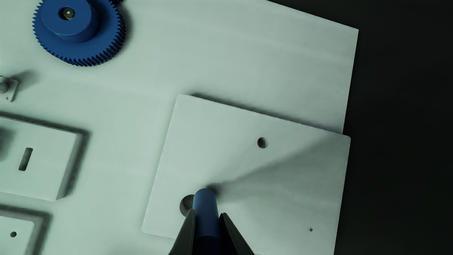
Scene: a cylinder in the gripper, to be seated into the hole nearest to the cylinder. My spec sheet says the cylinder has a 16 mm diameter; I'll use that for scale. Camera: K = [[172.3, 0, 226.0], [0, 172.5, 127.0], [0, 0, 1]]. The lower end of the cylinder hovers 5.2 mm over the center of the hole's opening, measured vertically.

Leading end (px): (204, 198)
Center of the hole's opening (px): (191, 206)

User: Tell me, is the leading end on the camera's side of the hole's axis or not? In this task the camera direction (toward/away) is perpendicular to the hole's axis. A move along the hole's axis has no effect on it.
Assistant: Yes

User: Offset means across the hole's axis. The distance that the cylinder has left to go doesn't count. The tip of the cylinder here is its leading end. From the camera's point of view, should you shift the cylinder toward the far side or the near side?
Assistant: The far side

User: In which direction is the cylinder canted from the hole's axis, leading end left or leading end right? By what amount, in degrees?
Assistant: Left, 3°

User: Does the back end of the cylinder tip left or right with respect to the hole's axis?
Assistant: Right
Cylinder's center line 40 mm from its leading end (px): (205, 238)

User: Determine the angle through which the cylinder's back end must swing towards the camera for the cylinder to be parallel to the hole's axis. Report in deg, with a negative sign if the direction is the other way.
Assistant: 9

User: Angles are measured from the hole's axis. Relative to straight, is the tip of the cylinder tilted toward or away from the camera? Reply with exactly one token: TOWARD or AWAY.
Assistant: TOWARD
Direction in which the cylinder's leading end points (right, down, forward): [-0.14, -0.08, 0.99]
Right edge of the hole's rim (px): (202, 207)
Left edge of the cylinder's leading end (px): (193, 197)
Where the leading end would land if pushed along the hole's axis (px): (204, 196)
